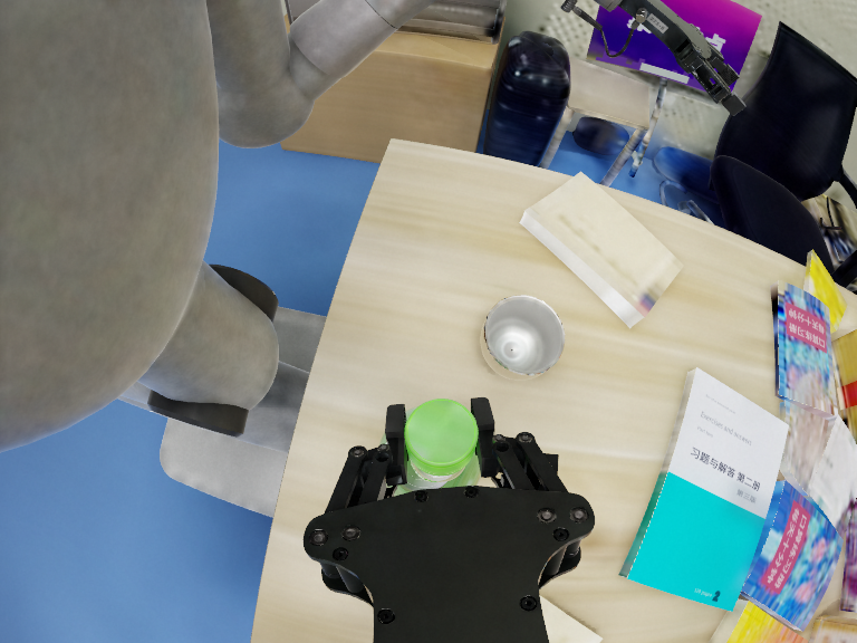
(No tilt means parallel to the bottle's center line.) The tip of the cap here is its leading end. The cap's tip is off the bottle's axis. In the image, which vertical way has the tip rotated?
Down
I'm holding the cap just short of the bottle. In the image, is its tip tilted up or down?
Down
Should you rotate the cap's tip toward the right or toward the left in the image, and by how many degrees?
Toward the left, 5°
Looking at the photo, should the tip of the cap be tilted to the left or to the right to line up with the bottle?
To the left.
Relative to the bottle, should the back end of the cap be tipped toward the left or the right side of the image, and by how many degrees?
Toward the right side, 5 degrees
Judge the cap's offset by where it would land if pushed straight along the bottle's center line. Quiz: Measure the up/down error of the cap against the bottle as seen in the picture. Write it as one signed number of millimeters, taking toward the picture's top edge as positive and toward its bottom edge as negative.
+5.0 mm
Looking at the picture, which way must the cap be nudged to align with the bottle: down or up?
Down
